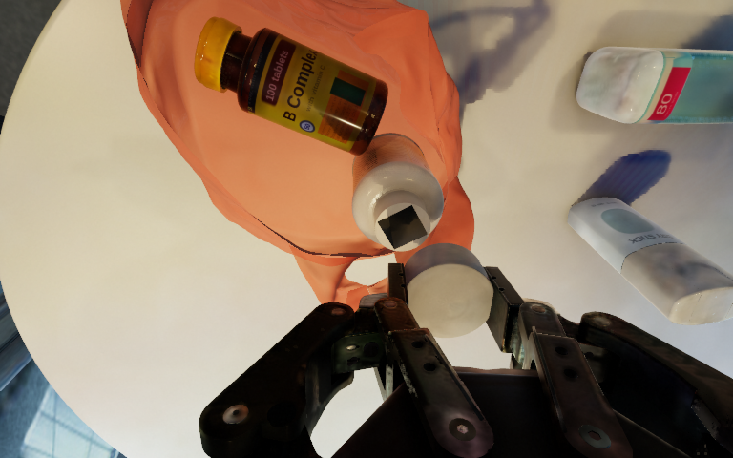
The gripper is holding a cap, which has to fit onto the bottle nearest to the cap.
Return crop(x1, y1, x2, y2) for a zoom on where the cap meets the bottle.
crop(340, 170, 500, 330)
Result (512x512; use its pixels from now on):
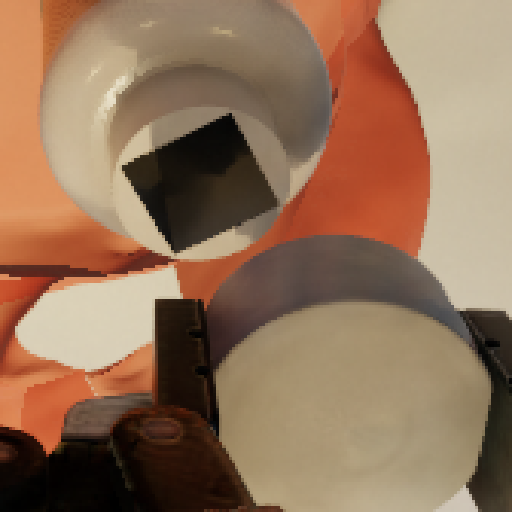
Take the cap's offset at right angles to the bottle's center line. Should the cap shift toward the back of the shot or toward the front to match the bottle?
Toward the front
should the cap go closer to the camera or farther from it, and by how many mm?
closer to the camera, 10.7 mm
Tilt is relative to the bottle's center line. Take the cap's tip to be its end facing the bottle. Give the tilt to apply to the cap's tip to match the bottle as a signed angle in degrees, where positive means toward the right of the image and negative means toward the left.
-3°
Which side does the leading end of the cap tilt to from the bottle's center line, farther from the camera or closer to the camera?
farther
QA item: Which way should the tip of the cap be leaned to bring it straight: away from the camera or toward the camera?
The tip should be leaned 6° toward the camera.
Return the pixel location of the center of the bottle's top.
(201, 186)
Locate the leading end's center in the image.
(326, 347)
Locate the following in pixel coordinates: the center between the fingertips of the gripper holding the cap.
(321, 362)
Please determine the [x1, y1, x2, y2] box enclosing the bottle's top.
[112, 106, 290, 260]
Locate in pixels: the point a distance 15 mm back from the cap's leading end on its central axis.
(341, 408)
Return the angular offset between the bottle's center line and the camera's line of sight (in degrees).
32°
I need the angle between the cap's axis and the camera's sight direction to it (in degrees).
34°
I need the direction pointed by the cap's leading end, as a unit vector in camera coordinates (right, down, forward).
[0.05, -0.43, 0.90]
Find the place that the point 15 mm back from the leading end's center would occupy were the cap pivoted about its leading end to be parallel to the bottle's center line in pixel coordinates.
(350, 416)
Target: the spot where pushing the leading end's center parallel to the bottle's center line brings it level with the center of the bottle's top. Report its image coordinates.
(280, 217)
